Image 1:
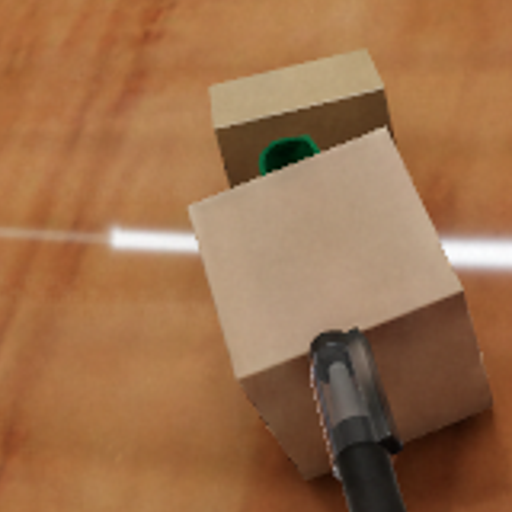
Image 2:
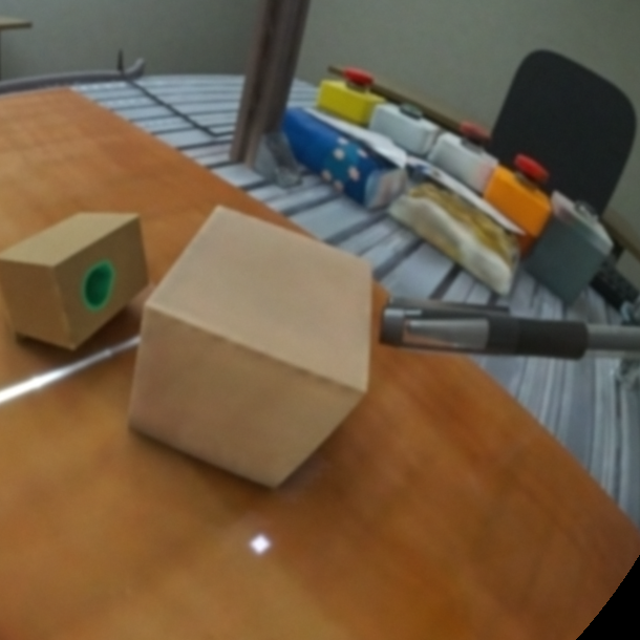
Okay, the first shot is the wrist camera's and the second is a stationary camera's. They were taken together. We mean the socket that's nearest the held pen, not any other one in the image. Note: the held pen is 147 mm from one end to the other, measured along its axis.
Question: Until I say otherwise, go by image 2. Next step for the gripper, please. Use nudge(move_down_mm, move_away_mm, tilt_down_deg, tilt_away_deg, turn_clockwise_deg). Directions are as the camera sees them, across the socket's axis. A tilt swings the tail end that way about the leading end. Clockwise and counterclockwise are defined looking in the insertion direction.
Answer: nudge(0.0, -0.1, 0, -1, 0)
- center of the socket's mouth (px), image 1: (289, 160)
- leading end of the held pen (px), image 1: (335, 345)
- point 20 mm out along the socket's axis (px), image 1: (296, 190)
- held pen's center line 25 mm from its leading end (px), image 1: (355, 413)
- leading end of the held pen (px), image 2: (381, 320)
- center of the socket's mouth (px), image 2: (99, 284)
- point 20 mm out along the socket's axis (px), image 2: (145, 291)
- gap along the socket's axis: 96.6 mm
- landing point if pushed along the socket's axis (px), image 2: (99, 284)
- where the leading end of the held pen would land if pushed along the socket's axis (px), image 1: (289, 160)
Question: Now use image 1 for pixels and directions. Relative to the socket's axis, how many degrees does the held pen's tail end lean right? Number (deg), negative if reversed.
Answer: 1
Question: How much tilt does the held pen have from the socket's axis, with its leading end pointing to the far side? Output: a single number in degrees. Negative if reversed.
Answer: 0
